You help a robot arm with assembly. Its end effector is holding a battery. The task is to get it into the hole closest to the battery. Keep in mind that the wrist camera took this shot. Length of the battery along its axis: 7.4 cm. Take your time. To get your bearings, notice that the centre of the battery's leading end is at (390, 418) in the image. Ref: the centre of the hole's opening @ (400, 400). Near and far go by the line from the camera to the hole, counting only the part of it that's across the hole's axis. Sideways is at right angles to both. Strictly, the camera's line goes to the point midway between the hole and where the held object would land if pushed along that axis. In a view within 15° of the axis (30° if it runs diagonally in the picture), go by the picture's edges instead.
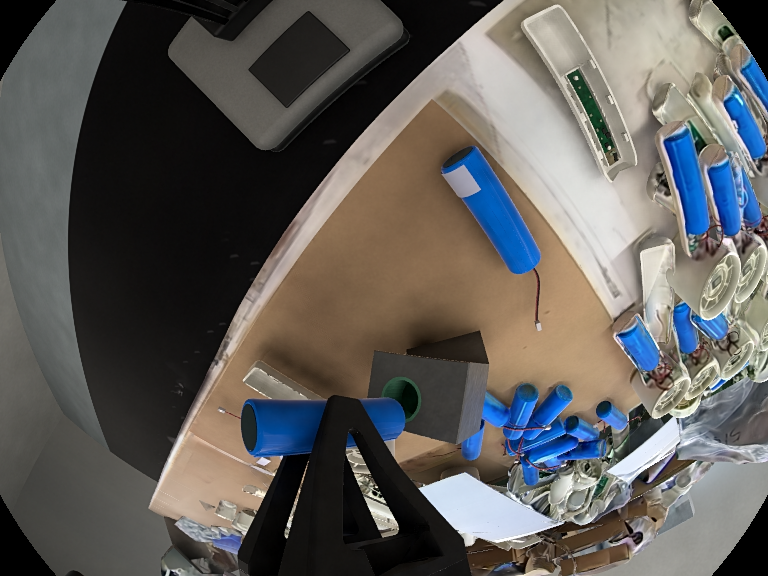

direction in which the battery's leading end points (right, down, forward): [0.72, 0.21, 0.67]
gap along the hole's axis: 21 mm
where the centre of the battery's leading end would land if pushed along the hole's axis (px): (410, 414)

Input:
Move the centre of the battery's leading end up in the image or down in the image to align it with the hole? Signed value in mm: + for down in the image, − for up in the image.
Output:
-10

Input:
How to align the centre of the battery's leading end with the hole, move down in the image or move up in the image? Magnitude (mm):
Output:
10 mm up

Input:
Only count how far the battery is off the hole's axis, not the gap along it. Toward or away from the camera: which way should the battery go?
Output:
Away from the camera

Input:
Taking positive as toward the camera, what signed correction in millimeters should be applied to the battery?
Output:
-5 mm

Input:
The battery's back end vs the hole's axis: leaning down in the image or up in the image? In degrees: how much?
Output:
2° up

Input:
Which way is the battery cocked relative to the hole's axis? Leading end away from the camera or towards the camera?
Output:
towards
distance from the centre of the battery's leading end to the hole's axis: 11 mm
